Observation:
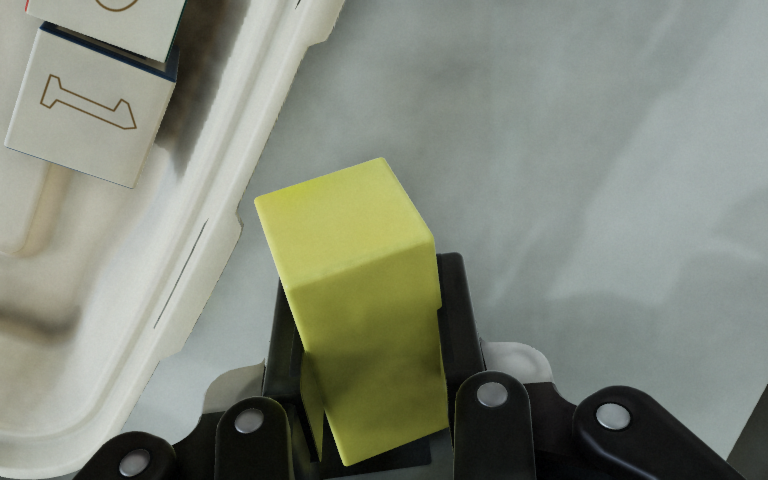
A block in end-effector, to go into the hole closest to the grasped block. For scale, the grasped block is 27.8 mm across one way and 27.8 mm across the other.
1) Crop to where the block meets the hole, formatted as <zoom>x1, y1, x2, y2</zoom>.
<zoom>80, 10, 550, 480</zoom>
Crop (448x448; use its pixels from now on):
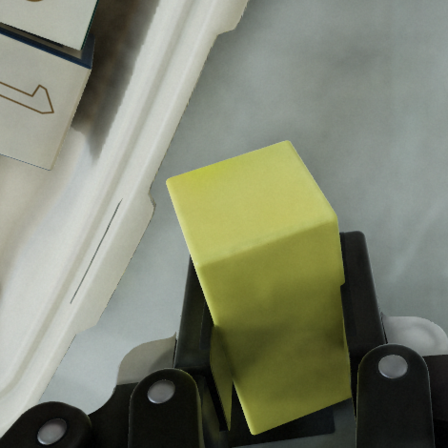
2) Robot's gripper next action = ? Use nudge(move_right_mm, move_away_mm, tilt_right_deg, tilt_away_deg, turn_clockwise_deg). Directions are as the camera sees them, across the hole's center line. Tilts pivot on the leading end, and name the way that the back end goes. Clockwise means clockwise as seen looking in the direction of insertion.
nudge(-4.9, -1.6, 0, 1, 15)
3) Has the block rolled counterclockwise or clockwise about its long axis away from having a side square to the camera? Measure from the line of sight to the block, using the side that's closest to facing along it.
counterclockwise
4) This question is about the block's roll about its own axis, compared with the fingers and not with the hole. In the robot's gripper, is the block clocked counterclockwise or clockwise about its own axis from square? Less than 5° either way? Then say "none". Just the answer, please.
counterclockwise
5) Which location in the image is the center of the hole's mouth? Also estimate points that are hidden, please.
(272, 390)
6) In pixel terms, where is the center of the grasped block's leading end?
(288, 372)
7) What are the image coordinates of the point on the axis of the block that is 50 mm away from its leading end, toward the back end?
(255, 233)
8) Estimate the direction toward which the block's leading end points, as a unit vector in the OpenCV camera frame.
[0.13, 0.73, 0.67]
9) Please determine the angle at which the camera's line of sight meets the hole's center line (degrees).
35°
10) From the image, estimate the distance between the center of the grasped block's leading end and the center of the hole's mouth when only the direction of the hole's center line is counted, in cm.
0.4 cm
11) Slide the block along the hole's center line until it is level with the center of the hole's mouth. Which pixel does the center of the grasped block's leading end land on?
(289, 380)
